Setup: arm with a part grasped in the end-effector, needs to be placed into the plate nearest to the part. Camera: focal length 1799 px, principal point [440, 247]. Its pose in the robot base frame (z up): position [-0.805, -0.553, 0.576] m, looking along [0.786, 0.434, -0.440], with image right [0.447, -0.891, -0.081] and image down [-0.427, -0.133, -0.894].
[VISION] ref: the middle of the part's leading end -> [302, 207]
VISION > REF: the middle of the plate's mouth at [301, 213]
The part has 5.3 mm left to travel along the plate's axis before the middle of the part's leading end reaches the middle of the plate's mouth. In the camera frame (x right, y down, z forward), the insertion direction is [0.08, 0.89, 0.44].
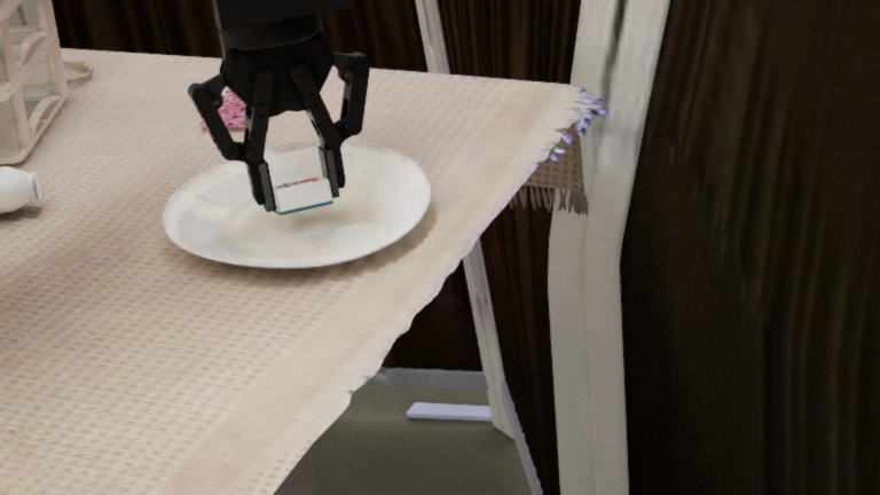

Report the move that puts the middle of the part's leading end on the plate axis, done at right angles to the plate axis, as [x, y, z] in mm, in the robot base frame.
[-0.7, 1.8, 0.0]
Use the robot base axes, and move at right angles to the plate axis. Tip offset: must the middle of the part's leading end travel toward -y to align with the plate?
no
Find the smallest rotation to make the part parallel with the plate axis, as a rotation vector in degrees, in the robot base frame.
[13, -11, 0]
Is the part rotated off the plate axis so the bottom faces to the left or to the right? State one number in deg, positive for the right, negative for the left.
4.4
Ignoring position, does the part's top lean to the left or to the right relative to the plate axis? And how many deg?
4.4° left
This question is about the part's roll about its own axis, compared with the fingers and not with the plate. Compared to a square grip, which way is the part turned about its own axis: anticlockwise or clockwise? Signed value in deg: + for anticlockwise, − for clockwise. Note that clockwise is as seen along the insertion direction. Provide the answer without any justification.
0.4
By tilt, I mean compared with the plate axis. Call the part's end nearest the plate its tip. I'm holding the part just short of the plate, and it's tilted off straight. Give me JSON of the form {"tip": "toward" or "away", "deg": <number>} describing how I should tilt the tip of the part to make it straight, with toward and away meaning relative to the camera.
{"tip": "away", "deg": 16.6}
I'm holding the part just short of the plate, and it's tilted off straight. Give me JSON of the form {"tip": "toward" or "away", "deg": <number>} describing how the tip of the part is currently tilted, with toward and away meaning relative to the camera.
{"tip": "toward", "deg": 16.6}
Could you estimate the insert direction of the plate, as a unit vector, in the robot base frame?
[0.00, 0.00, -1.00]
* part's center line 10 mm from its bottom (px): [300, 194]
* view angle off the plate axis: 65.4°
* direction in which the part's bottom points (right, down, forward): [0.19, 0.97, 0.17]
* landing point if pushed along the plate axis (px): [303, 213]
